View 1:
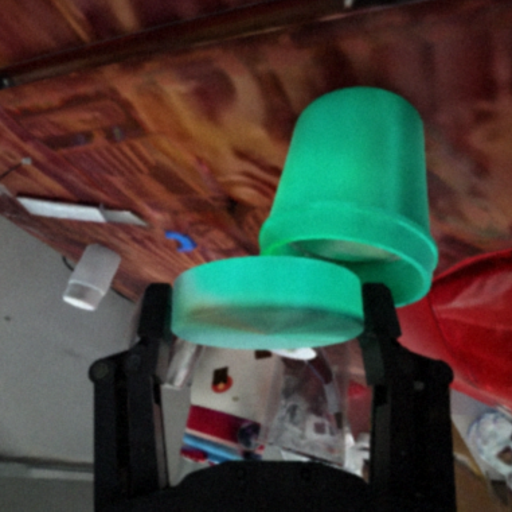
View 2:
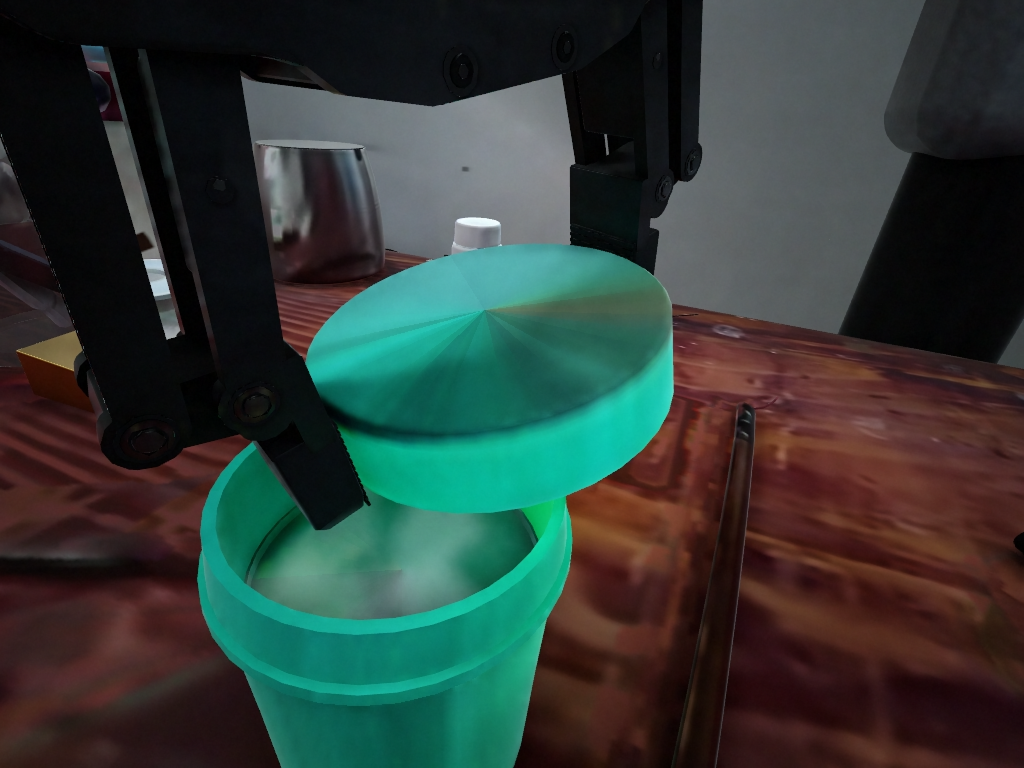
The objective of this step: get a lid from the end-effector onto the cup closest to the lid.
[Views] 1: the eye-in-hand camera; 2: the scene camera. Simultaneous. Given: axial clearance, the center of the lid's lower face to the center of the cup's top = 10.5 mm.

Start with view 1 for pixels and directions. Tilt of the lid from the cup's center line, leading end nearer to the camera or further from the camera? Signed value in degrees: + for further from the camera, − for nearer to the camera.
-4
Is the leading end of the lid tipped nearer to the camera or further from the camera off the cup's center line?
Nearer
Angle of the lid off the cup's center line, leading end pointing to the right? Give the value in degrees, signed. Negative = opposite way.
-13
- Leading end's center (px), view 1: x=265, y=291
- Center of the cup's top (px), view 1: x=338, y=278
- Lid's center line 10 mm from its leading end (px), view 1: x=265, y=319
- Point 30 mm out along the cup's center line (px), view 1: x=328, y=363
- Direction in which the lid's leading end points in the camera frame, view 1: [0.01, -0.88, 0.47]
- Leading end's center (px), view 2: x=498, y=379
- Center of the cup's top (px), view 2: x=396, y=477
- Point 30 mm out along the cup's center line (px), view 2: x=386, y=315
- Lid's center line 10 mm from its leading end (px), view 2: x=490, y=336
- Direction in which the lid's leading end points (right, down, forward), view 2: [0.14, 0.80, 0.58]
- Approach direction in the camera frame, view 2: [-0.06, 0.88, 0.48]
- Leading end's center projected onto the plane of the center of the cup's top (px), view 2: x=495, y=424
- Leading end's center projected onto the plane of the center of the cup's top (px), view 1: x=271, y=265
